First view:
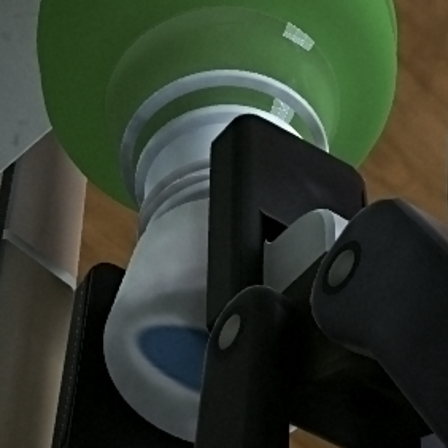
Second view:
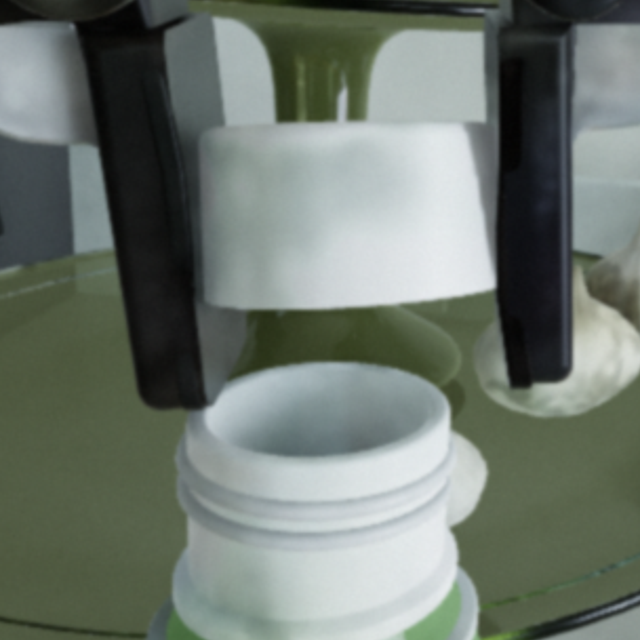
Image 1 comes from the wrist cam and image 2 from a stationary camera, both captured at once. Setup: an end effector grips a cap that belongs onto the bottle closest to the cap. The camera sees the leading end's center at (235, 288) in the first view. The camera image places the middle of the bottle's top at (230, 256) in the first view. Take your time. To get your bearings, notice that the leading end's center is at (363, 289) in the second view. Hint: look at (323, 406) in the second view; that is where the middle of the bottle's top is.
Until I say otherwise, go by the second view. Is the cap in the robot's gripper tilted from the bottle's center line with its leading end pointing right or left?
right
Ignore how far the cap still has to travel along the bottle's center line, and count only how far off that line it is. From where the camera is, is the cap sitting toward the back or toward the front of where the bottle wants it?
back
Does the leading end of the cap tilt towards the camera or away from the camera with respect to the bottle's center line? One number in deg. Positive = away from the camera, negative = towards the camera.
-12
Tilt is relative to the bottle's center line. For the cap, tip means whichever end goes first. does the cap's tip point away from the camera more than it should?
no
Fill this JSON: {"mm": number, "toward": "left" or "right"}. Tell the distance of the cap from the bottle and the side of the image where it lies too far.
{"mm": 3.8, "toward": "right"}
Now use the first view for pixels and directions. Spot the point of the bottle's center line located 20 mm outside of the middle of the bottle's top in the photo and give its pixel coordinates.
(234, 349)
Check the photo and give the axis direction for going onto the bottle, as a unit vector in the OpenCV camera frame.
[-0.03, -0.57, 0.82]
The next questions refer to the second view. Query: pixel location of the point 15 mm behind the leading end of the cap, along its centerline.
(356, 145)
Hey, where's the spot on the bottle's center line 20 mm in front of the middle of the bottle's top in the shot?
(324, 221)
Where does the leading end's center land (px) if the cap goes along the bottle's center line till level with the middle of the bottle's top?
(361, 397)
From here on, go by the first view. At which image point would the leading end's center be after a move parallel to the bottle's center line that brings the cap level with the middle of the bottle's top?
(232, 234)
